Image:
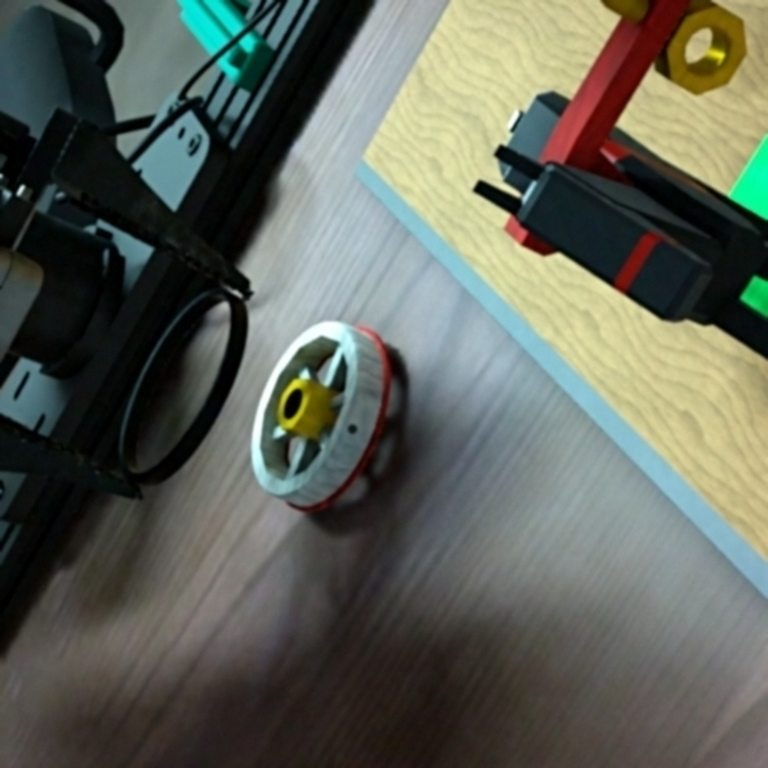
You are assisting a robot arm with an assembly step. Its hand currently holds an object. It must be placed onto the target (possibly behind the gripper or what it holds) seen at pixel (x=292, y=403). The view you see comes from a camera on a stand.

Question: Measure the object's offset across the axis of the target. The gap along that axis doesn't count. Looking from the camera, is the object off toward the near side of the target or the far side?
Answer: Near side
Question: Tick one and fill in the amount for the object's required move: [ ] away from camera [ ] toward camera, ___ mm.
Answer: Away from camera, 1.6 mm
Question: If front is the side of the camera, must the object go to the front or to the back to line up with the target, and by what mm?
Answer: To the back, 1.6 mm.
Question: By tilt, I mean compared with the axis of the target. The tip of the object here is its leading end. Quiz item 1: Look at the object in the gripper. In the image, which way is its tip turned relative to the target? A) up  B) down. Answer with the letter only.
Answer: B
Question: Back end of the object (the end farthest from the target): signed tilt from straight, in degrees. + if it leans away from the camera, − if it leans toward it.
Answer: 5°
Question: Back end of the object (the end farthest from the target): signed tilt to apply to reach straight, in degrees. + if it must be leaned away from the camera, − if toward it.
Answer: -5°
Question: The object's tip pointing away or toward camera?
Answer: toward
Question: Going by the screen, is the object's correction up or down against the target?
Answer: The correction is up on the screen.
